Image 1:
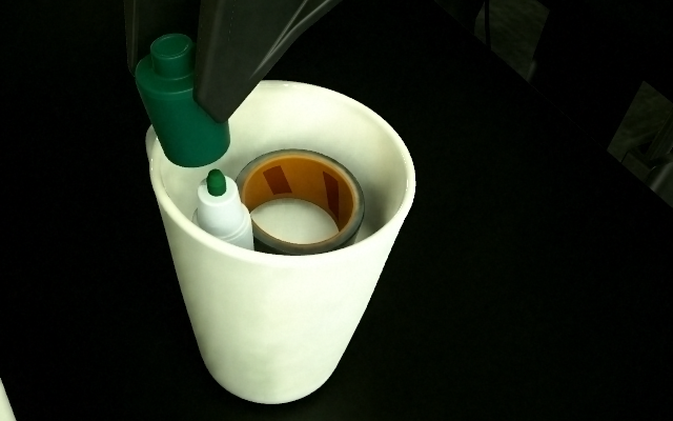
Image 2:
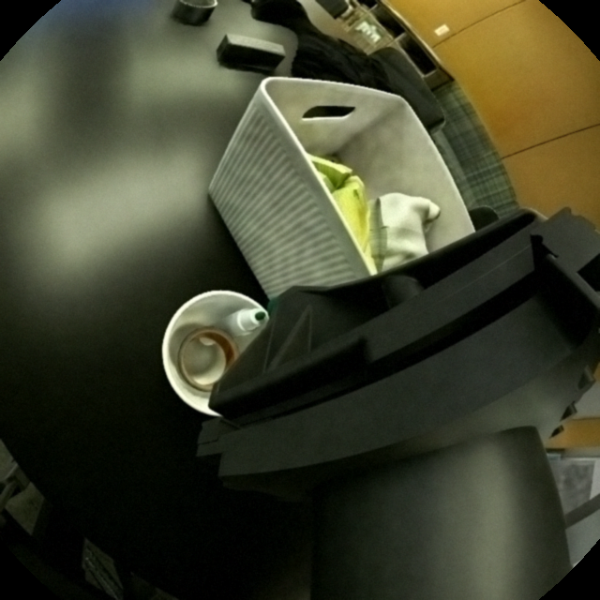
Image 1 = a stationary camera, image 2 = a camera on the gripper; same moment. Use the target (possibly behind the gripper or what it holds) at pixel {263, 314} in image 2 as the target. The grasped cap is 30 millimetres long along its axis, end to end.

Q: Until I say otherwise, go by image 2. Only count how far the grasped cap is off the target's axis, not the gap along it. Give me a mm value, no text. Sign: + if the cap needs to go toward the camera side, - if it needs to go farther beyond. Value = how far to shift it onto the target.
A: 4.4

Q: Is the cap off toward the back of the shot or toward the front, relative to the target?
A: Toward the back

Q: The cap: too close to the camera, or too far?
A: Too far

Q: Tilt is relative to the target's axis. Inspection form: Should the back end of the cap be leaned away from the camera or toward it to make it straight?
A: The back end should be leaned 9.2° toward the camera.
